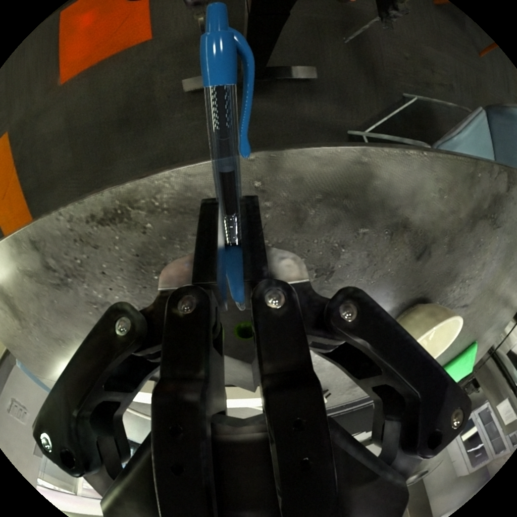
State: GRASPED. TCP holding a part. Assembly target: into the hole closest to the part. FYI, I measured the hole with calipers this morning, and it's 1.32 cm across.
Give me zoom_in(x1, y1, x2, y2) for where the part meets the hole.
zoom_in(190, 240, 310, 360)
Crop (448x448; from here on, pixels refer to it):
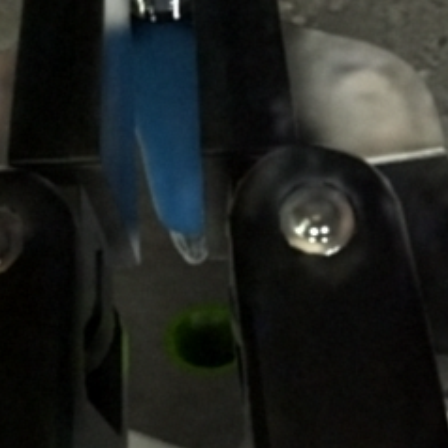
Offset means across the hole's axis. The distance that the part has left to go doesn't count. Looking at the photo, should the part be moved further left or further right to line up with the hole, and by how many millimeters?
Further right, 0.7 mm
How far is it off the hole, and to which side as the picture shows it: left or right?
0.7 mm to the left
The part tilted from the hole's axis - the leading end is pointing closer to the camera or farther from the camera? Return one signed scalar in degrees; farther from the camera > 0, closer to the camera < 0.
11
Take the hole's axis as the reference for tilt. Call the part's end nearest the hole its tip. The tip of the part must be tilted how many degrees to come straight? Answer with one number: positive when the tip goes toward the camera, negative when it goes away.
+11°
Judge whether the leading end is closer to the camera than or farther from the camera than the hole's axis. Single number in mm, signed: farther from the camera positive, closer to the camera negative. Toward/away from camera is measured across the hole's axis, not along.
2.6
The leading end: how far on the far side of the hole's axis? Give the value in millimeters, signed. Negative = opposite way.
2.6
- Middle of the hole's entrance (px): (210, 338)
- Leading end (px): (196, 257)
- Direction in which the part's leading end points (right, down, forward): [0.01, 0.72, 0.69]
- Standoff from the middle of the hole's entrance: 17.7 mm
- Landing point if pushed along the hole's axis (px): (205, 327)
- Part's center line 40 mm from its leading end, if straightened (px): (171, 42)
